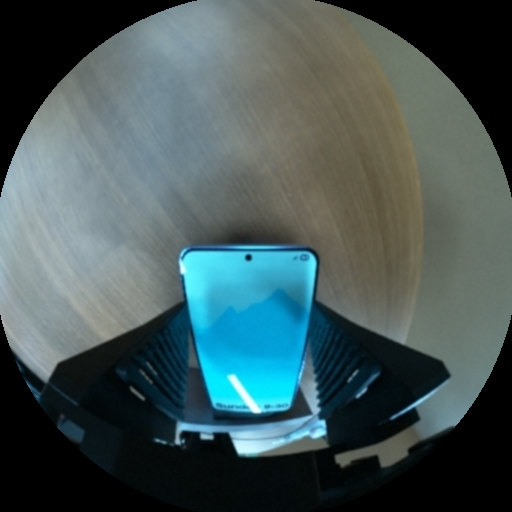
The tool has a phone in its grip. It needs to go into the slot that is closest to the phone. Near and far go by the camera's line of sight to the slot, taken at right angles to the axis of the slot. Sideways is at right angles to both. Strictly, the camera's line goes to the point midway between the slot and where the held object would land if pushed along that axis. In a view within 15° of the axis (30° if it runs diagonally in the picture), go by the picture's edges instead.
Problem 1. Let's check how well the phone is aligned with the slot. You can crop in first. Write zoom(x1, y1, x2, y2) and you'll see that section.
zoom(140, 200, 430, 490)
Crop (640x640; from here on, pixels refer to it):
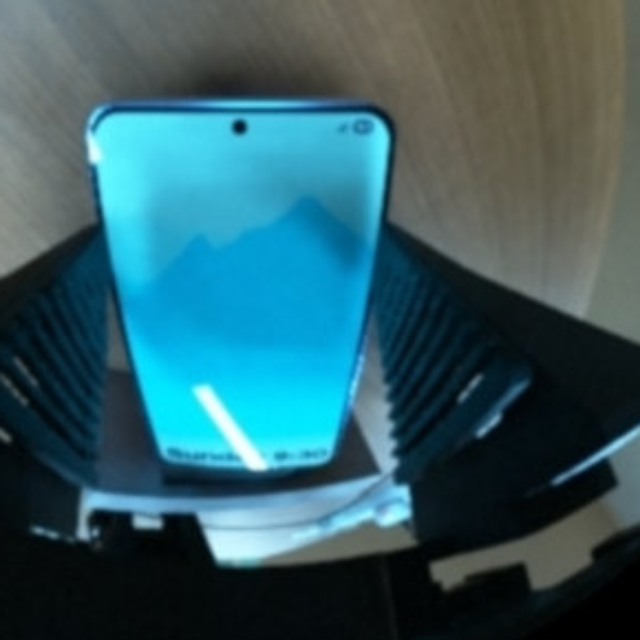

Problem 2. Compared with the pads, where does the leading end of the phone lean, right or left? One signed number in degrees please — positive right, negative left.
-1

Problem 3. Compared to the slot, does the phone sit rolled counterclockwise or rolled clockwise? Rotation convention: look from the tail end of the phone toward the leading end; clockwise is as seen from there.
Clockwise

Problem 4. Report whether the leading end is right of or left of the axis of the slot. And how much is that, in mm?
Left, 3.5 mm

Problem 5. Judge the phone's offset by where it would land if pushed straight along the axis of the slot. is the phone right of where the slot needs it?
no

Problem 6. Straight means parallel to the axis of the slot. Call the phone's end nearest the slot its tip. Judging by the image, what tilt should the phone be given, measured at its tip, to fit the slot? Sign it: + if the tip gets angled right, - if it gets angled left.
-21°

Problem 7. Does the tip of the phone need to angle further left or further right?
Further left

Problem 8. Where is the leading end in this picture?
(246, 461)

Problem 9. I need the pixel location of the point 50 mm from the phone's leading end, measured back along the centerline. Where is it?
(244, 395)

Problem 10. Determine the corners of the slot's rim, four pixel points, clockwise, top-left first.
(159, 463), (307, 460), (313, 477), (162, 484)

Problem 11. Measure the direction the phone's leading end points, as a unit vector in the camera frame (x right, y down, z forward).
[-0.01, 0.97, 0.23]

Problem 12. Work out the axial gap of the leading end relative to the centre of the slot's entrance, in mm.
13.7 mm

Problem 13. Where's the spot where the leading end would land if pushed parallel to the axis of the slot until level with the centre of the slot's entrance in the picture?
(232, 472)
